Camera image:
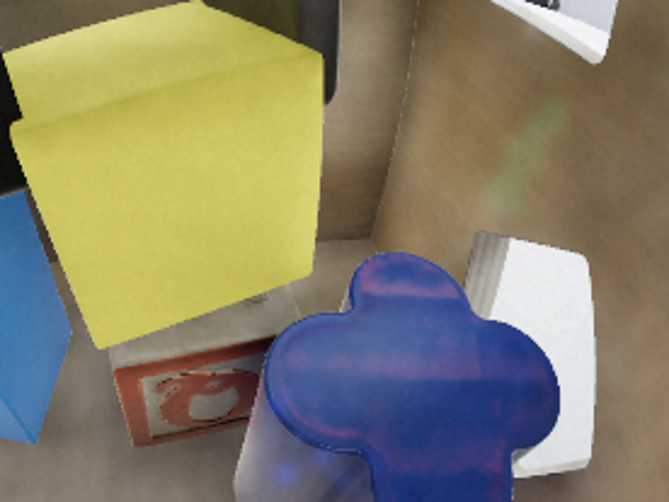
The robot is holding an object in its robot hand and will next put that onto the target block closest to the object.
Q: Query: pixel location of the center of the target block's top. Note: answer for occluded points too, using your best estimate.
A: (190, 274)
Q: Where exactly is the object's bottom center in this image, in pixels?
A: (172, 241)
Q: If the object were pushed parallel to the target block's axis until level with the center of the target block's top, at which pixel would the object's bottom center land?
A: (174, 280)
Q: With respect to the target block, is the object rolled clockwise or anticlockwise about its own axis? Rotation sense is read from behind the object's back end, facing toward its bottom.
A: Anticlockwise
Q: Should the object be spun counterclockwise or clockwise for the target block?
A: Clockwise
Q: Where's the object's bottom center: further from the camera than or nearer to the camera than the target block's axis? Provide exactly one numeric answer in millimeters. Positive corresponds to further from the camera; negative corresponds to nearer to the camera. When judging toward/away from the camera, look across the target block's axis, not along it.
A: -1.2
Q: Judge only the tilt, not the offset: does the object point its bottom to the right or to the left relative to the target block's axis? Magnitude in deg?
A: Right, 4°
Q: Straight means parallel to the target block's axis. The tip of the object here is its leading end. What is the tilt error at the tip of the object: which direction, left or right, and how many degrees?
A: Right, 4°
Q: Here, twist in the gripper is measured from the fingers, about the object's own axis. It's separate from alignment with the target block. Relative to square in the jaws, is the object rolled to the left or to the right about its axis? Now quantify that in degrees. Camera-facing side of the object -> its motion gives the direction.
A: Left, 2°
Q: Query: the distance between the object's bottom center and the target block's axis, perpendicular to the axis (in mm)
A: 2.8 mm
